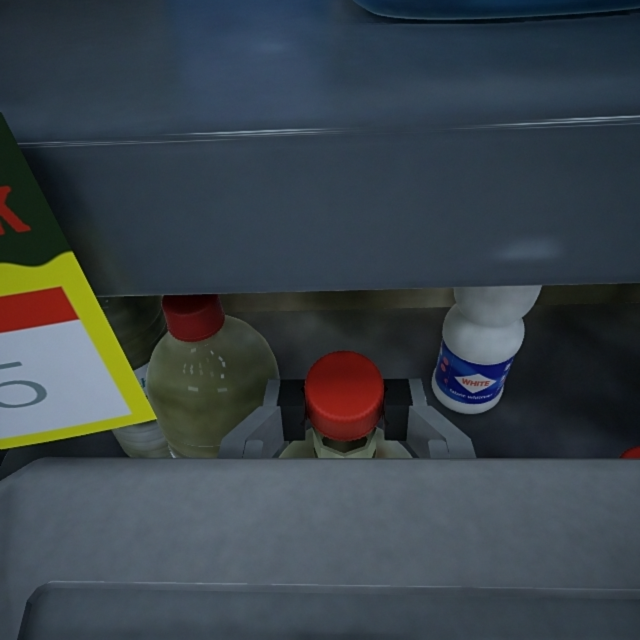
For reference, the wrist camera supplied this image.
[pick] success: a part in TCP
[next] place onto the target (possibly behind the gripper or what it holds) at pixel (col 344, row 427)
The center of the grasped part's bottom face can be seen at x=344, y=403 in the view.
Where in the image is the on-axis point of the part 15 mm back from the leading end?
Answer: x=344, y=388
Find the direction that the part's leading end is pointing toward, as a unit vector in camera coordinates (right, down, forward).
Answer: [0.05, 0.54, 0.84]
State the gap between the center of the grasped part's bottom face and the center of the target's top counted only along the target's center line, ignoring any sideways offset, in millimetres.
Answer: 6.8 mm
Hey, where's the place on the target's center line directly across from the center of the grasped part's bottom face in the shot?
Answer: x=344, y=418
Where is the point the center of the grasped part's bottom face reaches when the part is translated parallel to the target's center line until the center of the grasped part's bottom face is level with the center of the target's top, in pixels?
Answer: x=344, y=413
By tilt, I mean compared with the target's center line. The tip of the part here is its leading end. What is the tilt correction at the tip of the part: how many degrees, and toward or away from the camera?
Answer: 13° toward the camera
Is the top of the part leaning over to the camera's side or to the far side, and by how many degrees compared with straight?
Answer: To the camera's side, 13 degrees.
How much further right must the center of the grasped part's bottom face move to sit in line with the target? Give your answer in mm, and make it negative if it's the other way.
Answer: 0.1
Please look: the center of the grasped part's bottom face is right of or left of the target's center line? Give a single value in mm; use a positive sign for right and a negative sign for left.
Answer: -0.1
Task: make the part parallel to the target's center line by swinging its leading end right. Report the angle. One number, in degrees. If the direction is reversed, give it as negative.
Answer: 0
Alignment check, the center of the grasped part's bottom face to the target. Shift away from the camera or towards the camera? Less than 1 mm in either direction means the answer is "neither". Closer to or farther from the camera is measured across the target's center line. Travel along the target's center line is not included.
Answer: towards
